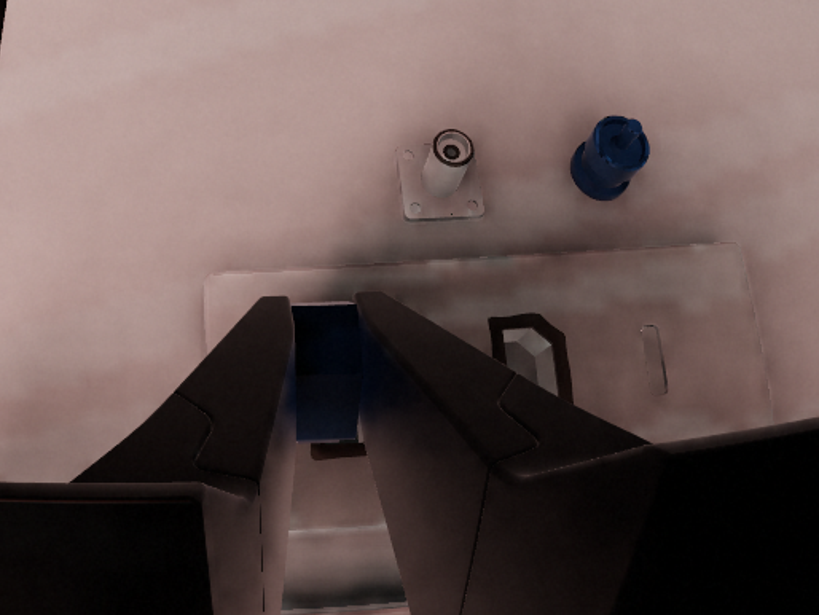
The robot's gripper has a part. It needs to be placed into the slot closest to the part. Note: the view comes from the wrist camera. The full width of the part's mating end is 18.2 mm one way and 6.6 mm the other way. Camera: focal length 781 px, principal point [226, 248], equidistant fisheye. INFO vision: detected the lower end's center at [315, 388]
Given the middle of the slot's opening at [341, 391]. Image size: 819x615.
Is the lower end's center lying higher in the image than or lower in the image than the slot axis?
Lower
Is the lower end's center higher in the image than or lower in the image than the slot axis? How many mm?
Lower, 2.2 mm
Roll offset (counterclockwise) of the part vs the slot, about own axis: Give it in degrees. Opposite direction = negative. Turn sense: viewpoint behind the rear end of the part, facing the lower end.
-1.3
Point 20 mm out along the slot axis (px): [350, 369]
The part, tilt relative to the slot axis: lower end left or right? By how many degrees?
Left, 0.8 deg
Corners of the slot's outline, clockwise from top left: [317, 341], [357, 339], [364, 442], [323, 445]
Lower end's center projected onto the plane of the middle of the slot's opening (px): [311, 404]
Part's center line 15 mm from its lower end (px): [321, 362]
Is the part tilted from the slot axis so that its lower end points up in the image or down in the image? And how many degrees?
Down, 4.1 deg
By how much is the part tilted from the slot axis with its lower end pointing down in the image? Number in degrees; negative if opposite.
+4.1
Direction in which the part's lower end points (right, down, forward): [0.05, 0.42, 0.91]
